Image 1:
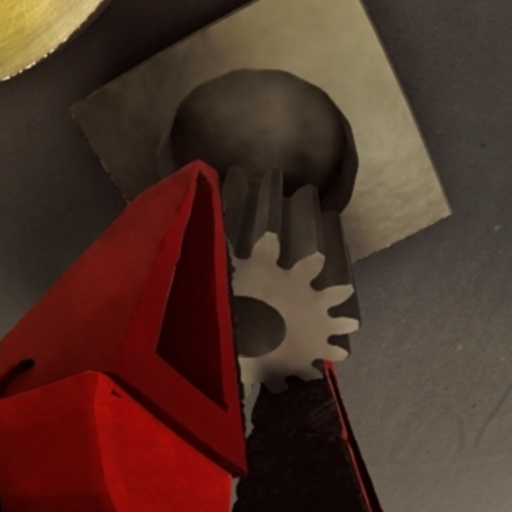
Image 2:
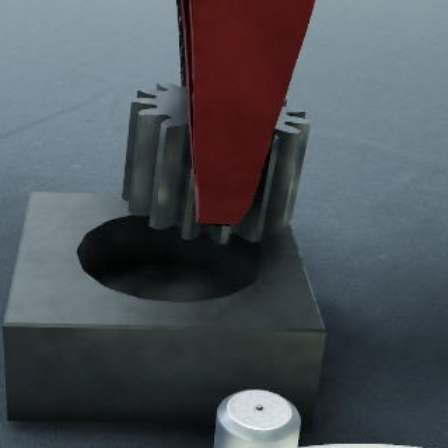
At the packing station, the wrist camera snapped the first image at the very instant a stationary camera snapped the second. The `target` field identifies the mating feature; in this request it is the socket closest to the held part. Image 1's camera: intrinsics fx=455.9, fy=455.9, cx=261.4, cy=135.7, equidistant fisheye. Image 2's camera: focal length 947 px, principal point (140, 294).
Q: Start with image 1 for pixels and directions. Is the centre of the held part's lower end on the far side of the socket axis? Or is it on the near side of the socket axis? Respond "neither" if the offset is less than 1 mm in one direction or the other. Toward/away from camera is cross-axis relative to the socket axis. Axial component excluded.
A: Far side

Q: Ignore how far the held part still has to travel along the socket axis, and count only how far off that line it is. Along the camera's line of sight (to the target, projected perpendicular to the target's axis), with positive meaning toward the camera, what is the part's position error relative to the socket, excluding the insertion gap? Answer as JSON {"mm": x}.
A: {"mm": -17.4}

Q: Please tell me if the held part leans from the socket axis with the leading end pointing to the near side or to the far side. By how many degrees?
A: Near side, 2.7°

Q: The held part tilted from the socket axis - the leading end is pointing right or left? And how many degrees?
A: Right, 3.0°

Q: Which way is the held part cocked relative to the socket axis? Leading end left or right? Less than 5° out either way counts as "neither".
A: neither

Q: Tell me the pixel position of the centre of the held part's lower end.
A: (252, 249)

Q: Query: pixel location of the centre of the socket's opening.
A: (257, 169)

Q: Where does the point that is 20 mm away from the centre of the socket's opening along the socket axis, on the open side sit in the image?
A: (255, 210)

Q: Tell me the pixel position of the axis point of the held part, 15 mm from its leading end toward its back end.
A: (246, 291)

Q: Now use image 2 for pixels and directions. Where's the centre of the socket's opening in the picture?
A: (171, 253)

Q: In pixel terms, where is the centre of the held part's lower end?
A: (206, 206)

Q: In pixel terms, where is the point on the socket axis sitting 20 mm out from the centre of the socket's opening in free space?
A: (175, 175)

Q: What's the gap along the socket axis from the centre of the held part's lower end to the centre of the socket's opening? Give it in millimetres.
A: 5.3 mm

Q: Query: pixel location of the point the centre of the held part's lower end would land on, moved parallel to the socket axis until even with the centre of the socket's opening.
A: (205, 225)

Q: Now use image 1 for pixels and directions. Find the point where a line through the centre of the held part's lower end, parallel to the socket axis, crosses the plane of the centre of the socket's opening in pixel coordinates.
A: (253, 238)

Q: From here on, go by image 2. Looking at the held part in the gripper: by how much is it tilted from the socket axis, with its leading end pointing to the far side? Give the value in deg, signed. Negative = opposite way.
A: -1.1

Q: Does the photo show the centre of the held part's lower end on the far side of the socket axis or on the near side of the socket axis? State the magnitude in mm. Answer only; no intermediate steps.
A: Far side, 15.6 mm

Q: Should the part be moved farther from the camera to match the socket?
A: No

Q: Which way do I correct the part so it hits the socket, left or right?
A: left

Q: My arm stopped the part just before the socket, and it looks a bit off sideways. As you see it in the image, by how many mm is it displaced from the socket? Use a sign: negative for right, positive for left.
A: -7.7 mm
